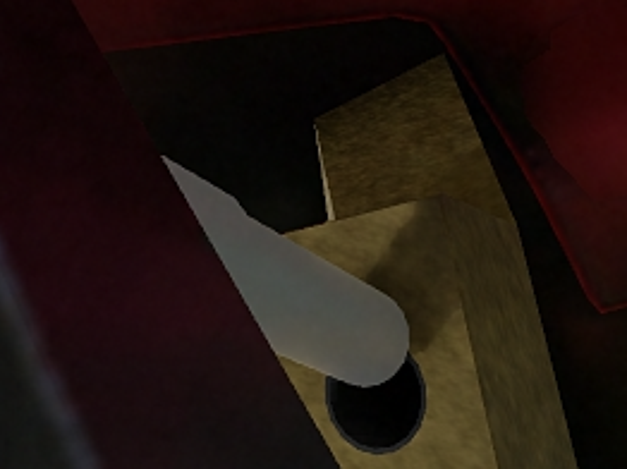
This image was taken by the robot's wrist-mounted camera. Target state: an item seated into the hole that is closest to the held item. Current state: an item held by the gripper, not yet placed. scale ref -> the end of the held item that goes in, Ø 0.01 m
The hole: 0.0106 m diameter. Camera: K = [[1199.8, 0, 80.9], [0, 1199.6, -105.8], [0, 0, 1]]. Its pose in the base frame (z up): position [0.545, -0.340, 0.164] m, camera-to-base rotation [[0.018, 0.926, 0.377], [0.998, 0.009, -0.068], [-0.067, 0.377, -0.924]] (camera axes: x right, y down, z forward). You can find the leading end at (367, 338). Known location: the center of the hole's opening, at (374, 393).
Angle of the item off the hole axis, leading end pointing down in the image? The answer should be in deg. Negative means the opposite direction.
+6

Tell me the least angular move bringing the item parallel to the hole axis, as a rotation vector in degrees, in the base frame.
[1, 4, 5]

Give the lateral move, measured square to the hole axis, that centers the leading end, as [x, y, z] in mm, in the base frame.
[3.7, -0.2, 3.9]

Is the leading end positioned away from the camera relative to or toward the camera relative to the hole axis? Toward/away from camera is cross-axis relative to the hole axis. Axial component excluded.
away

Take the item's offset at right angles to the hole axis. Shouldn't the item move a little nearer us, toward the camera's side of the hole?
Yes

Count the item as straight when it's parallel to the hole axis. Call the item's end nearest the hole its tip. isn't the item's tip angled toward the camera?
no

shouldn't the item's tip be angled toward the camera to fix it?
yes

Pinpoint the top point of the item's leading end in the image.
(374, 290)

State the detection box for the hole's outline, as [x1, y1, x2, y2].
[329, 340, 421, 447]

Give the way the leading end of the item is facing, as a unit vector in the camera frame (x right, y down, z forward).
[0.56, 0.45, 0.69]

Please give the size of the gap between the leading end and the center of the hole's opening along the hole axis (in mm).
1.2 mm

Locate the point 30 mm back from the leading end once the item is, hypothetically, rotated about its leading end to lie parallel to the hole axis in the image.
(209, 303)

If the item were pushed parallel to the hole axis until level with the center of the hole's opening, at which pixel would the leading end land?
(372, 339)
